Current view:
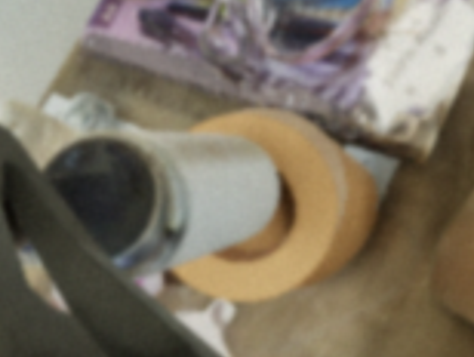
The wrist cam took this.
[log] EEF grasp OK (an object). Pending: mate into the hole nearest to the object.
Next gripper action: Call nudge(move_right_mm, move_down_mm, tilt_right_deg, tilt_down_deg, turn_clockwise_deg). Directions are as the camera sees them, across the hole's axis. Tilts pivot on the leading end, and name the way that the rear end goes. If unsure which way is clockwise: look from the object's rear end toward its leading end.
nudge(3.8, 9.3, 4, 6, 0)
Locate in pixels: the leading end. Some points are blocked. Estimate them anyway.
(225, 189)
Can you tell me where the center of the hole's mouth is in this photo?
(240, 210)
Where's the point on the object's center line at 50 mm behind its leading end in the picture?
(177, 197)
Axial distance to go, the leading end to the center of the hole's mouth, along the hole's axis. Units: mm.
Can't tell exactly from this far: roughly 0 to 11 mm. A closer look would settle it.
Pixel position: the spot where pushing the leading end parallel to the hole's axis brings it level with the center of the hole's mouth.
(230, 186)
